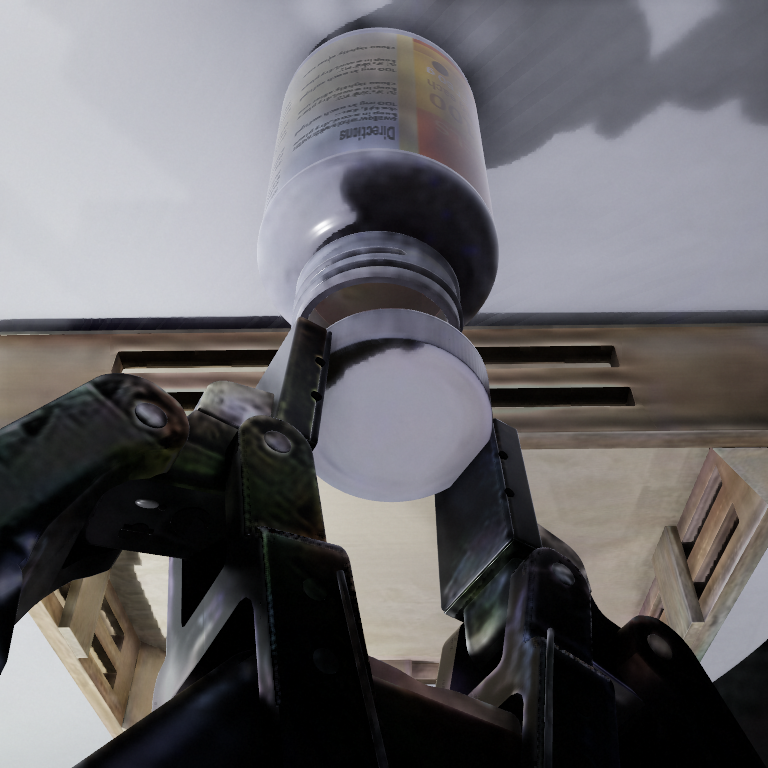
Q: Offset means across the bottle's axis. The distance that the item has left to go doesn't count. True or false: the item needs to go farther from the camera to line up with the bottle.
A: False
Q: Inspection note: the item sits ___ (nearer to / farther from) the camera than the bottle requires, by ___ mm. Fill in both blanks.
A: Farther from, 4.2 mm
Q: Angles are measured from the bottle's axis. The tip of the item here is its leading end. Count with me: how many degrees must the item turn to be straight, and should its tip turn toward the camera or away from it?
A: 13 degrees, toward the camera.
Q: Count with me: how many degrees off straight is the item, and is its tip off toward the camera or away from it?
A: 13 degrees, away from the camera.
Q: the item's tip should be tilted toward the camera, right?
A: yes
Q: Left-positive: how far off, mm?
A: -2.9 mm
